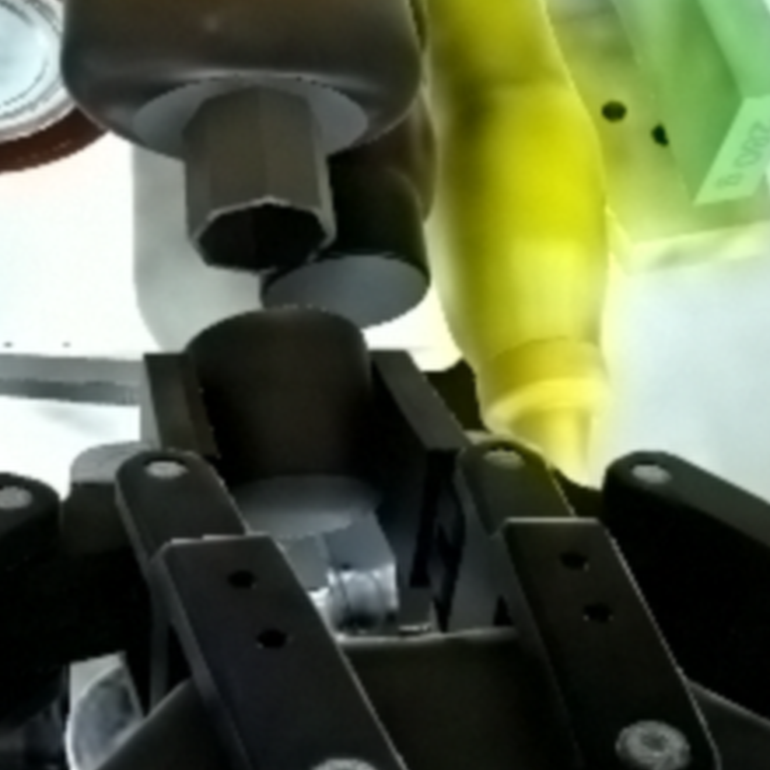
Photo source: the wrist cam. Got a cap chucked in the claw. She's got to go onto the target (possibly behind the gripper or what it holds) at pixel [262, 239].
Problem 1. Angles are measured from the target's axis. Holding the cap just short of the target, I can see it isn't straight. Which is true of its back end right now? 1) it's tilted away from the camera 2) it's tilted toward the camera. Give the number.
2
